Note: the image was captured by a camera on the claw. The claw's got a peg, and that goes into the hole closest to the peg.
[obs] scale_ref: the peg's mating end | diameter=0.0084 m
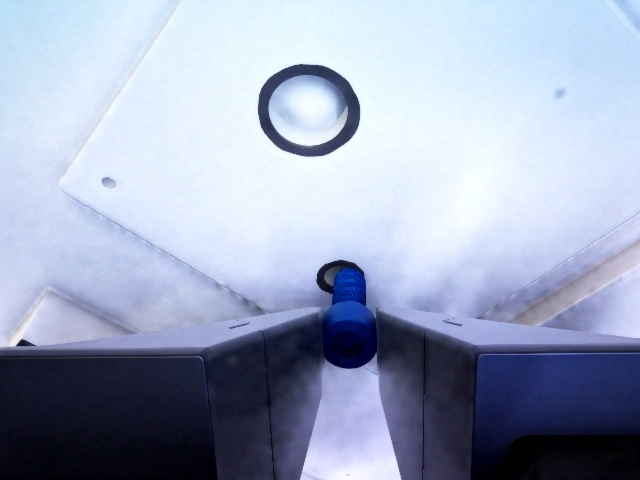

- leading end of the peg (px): (349, 281)
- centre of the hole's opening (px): (340, 278)
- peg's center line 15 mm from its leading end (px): (349, 311)
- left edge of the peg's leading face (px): (333, 281)
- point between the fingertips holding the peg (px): (355, 323)
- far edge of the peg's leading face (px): (349, 295)
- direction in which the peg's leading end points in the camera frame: [0.04, -0.40, 0.92]
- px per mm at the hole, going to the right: 3.7
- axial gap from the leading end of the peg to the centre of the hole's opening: 3.8 mm
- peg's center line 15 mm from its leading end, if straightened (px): (350, 325)
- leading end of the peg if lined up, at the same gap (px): (340, 288)
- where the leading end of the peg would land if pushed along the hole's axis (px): (349, 271)

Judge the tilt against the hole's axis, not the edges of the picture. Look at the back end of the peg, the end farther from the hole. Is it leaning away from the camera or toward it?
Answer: Toward it

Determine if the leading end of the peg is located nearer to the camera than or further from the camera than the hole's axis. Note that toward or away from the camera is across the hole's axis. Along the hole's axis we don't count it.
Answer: nearer

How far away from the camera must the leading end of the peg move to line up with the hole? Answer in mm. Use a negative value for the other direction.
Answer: 2.3
